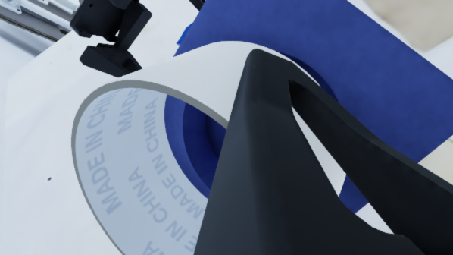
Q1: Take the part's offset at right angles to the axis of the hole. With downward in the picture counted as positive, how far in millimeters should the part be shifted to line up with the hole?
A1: +4.3 mm
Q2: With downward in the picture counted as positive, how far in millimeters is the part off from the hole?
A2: -4.3 mm
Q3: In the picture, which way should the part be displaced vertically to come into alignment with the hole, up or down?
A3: Down
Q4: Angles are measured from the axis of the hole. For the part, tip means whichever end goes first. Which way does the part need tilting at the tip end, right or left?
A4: Left
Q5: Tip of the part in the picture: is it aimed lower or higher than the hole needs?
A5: higher
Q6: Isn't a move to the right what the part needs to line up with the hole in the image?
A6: No
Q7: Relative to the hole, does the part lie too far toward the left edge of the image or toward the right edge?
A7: It lies too far toward the right edge.
